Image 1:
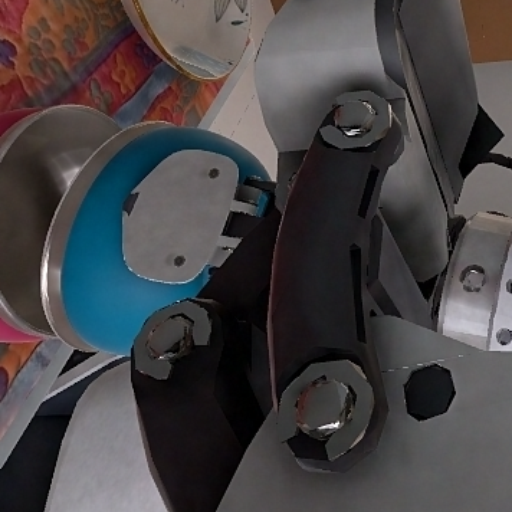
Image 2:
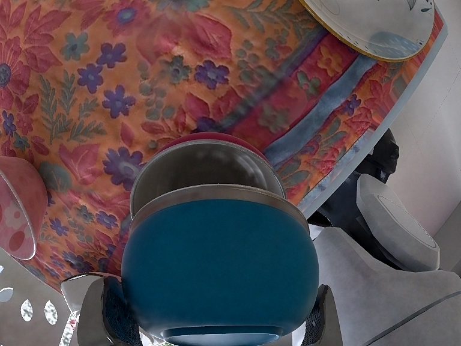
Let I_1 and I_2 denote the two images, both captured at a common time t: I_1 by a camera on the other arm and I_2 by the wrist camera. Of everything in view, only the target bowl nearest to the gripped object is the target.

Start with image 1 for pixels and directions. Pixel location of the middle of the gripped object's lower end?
(136, 231)
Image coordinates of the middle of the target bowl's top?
(82, 217)
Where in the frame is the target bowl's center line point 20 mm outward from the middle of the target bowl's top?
(120, 213)
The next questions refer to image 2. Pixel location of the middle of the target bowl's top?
(208, 220)
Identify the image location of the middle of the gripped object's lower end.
(219, 252)
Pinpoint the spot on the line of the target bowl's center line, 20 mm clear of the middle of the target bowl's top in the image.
(207, 237)
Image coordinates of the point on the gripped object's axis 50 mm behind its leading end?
(221, 324)
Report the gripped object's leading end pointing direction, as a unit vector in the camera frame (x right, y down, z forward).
[-0.05, -0.60, 0.80]
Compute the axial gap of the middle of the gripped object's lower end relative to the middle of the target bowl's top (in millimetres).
25 mm
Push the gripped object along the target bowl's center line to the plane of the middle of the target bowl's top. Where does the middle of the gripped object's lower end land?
(218, 230)
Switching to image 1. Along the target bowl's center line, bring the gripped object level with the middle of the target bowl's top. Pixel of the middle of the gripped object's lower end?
(90, 236)
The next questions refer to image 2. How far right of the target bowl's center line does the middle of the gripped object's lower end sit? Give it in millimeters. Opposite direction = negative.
+8
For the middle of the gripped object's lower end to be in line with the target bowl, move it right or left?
Left
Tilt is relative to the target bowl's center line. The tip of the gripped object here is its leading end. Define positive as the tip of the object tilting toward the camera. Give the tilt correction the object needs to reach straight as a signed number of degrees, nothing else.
-14
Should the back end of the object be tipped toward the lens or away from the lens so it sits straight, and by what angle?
Toward the lens, 14°
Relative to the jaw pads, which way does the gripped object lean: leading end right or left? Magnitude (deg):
Left, 2°
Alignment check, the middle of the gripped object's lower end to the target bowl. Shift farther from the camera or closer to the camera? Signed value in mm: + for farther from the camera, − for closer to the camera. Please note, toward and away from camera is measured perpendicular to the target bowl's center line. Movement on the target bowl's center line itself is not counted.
-9
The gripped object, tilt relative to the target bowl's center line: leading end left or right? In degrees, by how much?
0°
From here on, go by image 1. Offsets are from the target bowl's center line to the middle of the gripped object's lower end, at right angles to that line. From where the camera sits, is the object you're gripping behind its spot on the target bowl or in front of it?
Behind
